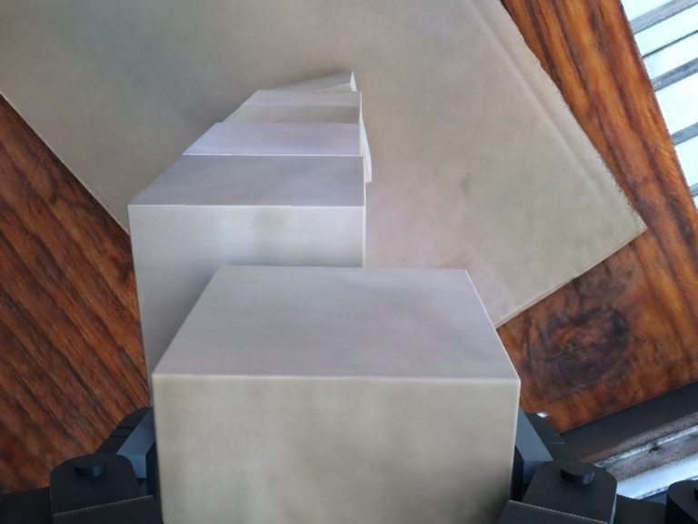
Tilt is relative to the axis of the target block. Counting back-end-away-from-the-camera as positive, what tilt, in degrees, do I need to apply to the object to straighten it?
4 degrees

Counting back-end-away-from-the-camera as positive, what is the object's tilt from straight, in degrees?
-4 degrees

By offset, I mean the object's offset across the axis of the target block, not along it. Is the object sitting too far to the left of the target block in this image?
No

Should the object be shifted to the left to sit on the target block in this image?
Yes

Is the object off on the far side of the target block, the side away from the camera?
Yes

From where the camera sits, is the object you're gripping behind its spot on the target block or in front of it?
Behind
